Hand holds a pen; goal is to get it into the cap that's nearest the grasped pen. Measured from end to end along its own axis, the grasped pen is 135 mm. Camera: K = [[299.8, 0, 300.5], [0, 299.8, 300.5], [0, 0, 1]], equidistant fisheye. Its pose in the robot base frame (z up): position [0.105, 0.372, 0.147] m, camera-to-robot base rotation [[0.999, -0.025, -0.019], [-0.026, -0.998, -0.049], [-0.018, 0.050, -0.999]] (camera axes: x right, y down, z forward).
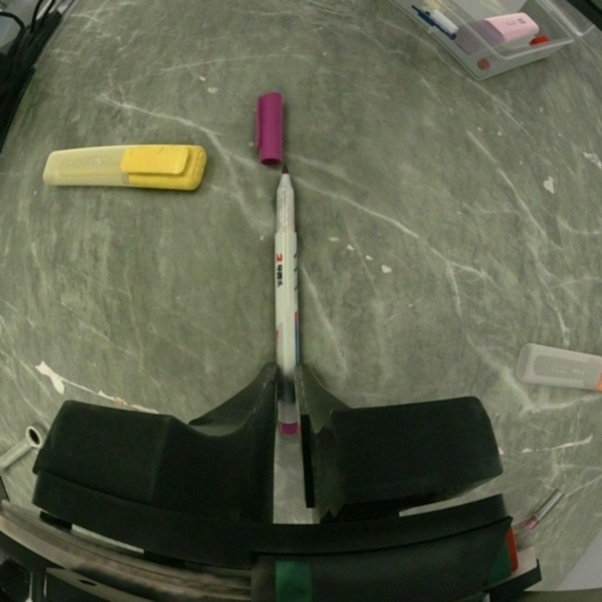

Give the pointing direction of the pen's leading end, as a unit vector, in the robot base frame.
[0.01, 1.00, 0.01]
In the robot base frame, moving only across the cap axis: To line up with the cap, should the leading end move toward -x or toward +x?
-x
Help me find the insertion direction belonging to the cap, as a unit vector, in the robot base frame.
[0.00, 1.00, 0.00]
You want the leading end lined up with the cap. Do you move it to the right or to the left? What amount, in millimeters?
7.2 mm left
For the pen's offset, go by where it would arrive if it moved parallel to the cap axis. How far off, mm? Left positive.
-7.2 mm
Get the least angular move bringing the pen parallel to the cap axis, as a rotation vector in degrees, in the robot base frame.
[0, 0, 1]
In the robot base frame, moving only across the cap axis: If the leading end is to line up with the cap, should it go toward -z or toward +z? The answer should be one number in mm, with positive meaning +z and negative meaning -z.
0.3
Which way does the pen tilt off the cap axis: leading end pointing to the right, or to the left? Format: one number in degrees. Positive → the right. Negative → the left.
0.7
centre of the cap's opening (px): [270, 162]
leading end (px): [285, 165]
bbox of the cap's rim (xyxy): [261, 158, 280, 165]
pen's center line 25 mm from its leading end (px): [285, 212]
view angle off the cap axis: 66.3°
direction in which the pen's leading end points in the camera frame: [-0.01, -1.00, -0.06]
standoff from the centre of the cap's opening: 1.9 mm
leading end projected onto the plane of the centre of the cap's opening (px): [285, 161]
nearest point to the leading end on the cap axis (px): [270, 165]
